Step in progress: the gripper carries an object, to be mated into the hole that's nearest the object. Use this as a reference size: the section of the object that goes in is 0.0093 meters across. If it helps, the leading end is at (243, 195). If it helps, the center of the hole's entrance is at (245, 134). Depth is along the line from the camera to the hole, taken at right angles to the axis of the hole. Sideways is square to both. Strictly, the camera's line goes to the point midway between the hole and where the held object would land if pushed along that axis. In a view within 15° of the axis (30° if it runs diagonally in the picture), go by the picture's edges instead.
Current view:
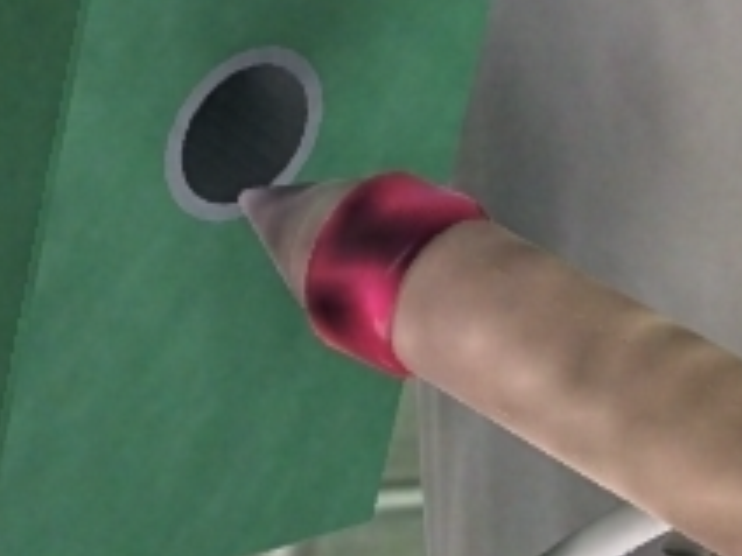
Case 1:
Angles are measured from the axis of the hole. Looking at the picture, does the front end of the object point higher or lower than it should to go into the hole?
lower

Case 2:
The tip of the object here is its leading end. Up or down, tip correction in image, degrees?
Up 5°

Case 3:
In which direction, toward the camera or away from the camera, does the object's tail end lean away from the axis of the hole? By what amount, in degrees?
Away, 4°

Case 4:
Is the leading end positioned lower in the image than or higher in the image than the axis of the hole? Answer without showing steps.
Lower

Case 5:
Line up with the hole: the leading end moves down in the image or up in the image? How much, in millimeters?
Up, 3.4 mm
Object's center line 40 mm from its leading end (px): (698, 446)
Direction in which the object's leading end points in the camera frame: [-0.79, -0.29, 0.55]
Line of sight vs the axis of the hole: 45°
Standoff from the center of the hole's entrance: 3.0 mm
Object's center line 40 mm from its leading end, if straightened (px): (643, 484)
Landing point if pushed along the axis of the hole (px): (217, 176)
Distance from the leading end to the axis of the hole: 3.4 mm
